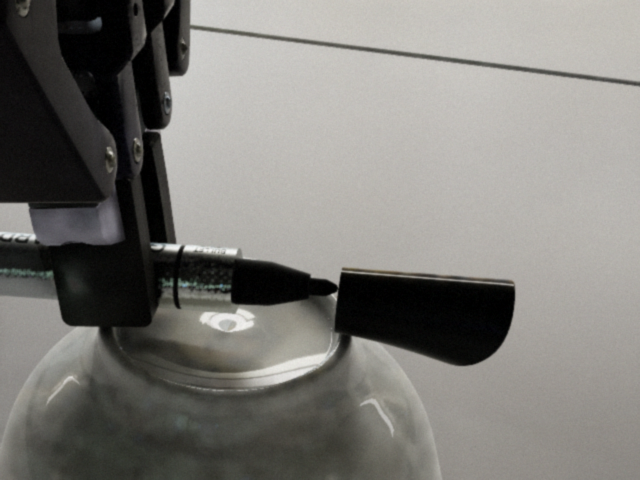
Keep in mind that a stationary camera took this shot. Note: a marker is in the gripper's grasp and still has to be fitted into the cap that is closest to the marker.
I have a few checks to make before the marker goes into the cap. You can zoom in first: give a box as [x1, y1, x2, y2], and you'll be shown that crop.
[210, 210, 370, 370]
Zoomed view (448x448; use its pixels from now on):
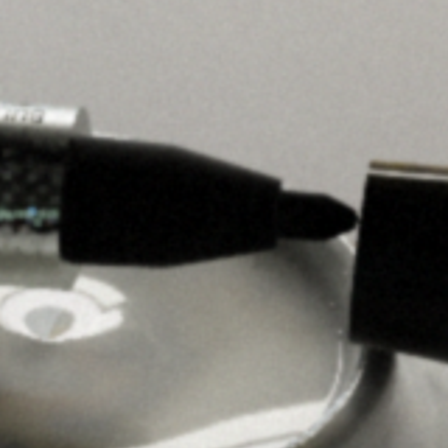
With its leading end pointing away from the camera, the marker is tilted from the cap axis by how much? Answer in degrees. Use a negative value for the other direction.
-2
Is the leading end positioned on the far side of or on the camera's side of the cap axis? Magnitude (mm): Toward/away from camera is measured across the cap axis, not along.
Hard to tell from this view: probably between 12.0 mm to the camera's side and 8.0 mm to the far side. A closer look or another angle would help.
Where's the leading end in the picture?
[359, 220]
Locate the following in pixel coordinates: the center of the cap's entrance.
[360, 251]
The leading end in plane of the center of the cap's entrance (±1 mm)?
yes
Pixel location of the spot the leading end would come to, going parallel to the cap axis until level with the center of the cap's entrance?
[362, 220]
